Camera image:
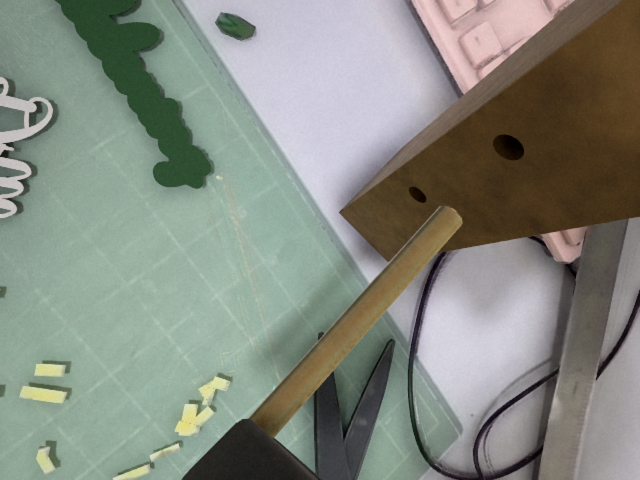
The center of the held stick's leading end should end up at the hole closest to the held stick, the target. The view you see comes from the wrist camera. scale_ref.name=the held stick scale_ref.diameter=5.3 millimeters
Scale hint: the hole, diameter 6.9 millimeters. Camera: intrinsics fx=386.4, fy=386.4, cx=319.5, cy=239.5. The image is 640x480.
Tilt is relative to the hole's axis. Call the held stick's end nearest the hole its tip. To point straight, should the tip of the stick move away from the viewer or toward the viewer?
away
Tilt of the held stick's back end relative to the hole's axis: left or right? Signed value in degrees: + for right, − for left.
-1
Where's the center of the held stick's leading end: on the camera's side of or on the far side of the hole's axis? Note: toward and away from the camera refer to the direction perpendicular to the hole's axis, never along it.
Camera's side
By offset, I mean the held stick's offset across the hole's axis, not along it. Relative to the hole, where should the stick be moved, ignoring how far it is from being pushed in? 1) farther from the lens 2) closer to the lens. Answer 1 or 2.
1
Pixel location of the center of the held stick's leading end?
(452, 213)
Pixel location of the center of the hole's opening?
(508, 147)
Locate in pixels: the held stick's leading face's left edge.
(440, 204)
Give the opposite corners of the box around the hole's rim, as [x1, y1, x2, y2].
[493, 134, 524, 160]
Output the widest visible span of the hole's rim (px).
34 px
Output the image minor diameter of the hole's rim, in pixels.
23 px
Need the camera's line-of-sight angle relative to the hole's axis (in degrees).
50°
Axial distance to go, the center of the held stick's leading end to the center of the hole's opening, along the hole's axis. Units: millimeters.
22.6 mm
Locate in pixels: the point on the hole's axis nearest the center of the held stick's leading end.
(444, 220)
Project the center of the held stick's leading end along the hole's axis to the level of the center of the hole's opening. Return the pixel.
(517, 138)
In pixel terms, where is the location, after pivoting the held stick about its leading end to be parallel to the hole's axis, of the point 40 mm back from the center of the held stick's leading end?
(309, 377)
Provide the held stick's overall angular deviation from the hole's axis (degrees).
4°
